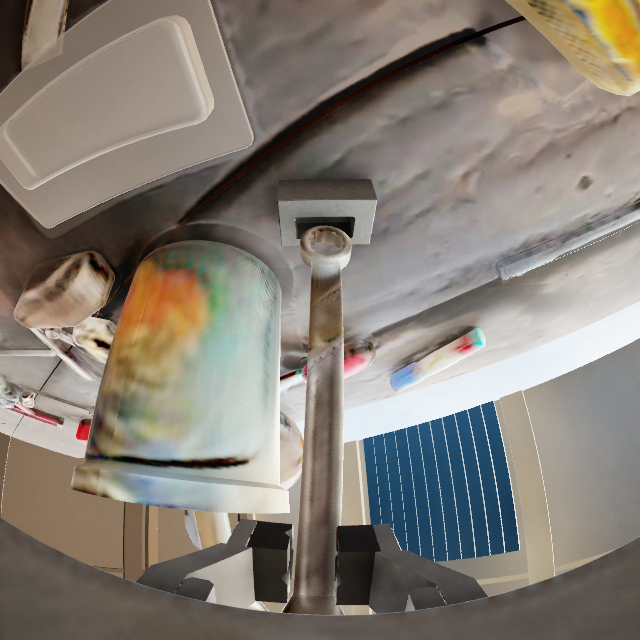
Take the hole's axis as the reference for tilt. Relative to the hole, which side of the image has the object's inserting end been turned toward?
Right
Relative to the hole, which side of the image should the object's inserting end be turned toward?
Left
